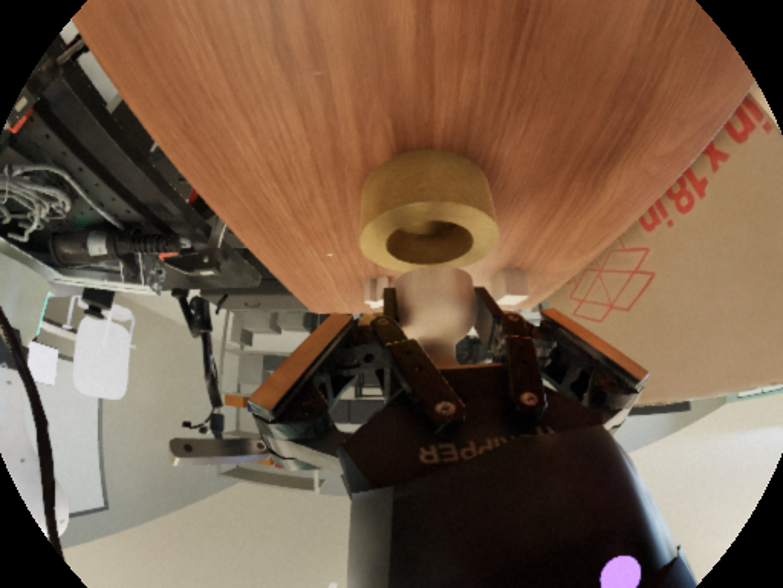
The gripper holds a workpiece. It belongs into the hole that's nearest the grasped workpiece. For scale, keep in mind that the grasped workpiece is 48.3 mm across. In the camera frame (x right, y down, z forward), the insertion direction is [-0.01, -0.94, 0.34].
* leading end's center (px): (433, 282)
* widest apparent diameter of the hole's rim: 88 px
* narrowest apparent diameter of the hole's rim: 44 px
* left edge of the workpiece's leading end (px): (394, 285)
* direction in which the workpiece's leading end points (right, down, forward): [-0.01, -0.94, 0.34]
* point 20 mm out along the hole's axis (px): (432, 277)
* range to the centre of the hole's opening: 16.9 cm
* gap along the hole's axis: 18.4 mm
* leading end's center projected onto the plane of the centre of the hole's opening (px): (431, 255)
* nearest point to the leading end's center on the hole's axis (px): (431, 274)
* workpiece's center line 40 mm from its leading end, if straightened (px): (436, 350)
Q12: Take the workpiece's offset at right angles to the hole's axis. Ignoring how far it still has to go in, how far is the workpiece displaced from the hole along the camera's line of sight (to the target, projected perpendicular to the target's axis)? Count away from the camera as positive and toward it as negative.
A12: +12.4 mm
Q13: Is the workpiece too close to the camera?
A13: No.
